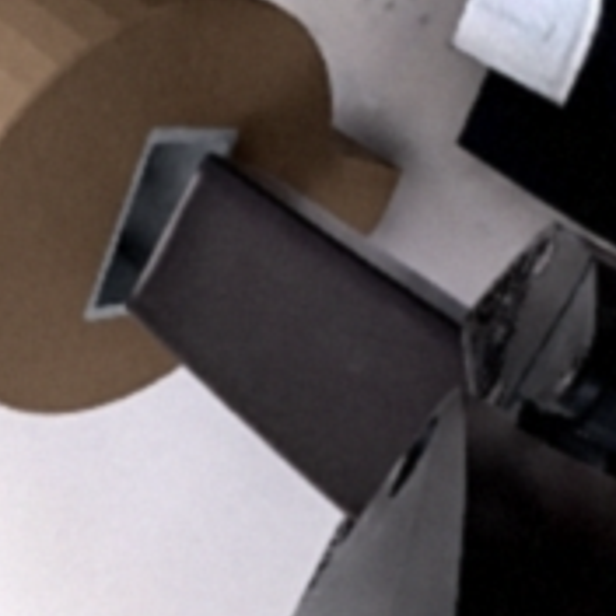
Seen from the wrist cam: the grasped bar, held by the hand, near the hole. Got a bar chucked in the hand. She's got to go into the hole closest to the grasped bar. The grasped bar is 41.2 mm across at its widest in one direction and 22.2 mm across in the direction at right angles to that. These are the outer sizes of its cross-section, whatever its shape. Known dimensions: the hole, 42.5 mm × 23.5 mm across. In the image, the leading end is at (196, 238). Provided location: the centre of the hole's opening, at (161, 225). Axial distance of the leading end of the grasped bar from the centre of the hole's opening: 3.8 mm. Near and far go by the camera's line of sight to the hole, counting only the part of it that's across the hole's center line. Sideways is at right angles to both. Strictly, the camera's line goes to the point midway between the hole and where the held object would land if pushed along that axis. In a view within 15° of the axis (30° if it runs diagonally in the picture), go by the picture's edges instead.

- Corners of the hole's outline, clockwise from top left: (153, 142), (229, 141), (168, 296), (93, 308)
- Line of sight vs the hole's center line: 53.9°
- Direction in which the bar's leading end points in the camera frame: [-0.62, -0.39, 0.68]
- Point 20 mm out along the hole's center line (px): (219, 275)
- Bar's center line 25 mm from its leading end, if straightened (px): (270, 300)
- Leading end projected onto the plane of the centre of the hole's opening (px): (185, 229)

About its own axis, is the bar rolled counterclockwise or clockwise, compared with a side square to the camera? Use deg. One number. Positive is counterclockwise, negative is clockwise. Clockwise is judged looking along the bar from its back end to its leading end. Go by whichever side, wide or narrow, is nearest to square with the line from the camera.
17.2

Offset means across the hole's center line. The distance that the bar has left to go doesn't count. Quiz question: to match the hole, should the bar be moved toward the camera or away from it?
Toward it

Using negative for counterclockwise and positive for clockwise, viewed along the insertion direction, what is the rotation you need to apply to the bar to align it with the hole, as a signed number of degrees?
-12.8°

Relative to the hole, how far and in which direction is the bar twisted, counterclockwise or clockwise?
It's twisted 12.8° clockwise.

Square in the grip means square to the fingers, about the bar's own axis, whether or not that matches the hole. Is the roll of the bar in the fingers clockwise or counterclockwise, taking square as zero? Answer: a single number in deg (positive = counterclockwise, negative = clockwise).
0.4

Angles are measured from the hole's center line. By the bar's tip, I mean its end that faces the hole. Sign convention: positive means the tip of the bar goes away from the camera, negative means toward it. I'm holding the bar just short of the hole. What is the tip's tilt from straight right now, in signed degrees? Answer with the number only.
6.8
